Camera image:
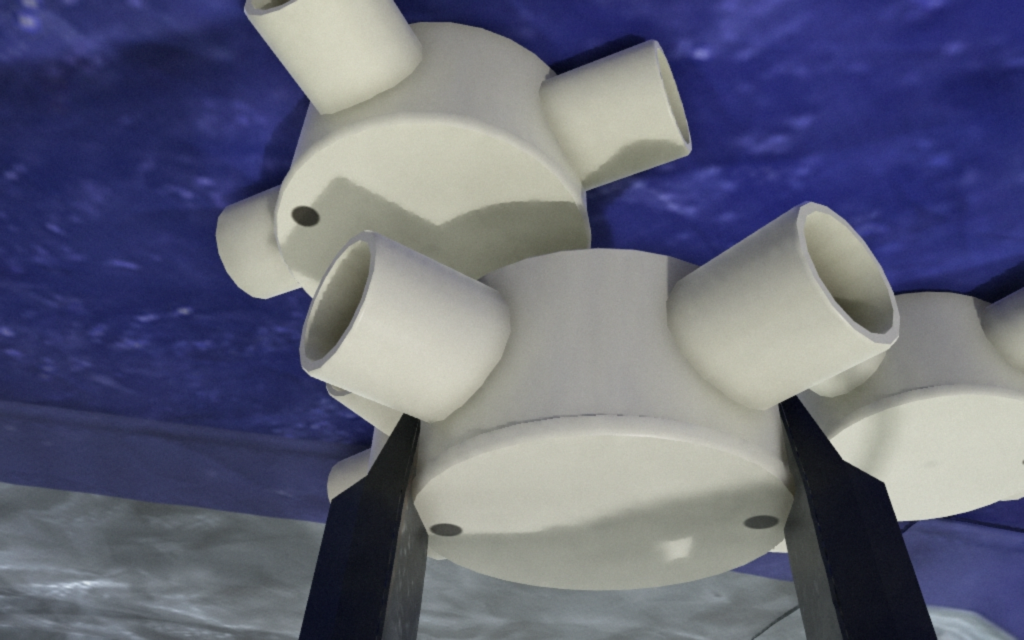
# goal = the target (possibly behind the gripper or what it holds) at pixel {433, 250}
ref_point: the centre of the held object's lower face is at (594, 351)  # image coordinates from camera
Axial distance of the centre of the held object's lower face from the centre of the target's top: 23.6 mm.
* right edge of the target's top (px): (592, 256)

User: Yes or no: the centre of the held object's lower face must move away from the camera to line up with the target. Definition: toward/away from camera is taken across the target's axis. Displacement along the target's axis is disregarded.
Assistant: no

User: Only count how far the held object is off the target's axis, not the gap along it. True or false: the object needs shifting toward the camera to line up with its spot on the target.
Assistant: True
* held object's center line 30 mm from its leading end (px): (599, 493)
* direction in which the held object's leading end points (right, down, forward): [0.03, -0.81, 0.59]
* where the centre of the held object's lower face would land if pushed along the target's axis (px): (590, 264)

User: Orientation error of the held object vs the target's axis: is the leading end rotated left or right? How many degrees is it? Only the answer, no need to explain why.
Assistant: 0 degrees

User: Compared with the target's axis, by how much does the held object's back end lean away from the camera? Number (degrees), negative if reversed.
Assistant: 5

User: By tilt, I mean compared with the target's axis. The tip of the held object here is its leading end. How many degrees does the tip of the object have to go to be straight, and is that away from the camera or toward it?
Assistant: 5°, away from the camera
